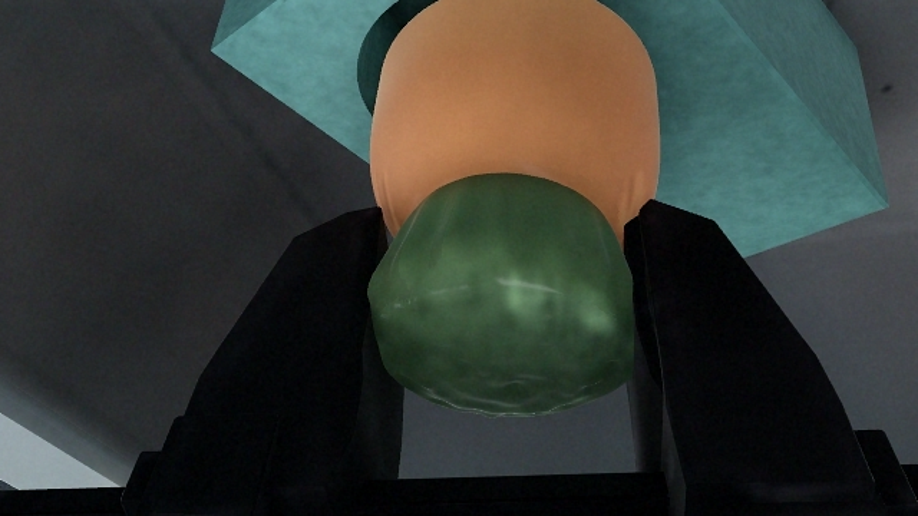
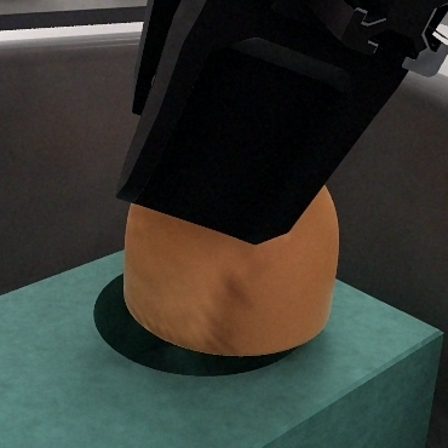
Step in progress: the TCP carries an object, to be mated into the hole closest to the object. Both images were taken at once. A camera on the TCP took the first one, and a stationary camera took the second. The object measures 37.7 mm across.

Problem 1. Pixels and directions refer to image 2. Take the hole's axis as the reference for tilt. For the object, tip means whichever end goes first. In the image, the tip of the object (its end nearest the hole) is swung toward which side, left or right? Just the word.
left
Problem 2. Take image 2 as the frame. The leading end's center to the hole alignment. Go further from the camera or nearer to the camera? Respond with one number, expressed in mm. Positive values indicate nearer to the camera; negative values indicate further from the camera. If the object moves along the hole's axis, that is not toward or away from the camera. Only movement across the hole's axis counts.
-3
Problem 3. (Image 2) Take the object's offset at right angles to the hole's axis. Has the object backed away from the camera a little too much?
No
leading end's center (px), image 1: (518, 91)
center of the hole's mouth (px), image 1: (497, 87)
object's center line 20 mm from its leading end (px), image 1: (510, 204)
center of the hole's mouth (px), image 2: (199, 309)
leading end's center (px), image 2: (223, 297)
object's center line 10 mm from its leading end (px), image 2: (228, 248)
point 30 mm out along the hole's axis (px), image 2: (203, 162)
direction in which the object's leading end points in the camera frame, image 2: [-0.03, 0.93, 0.37]
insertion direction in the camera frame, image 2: [0.01, 0.93, 0.36]
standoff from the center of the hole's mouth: 5 mm
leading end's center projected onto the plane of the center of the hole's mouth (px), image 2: (222, 319)
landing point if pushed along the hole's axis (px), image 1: (519, 66)
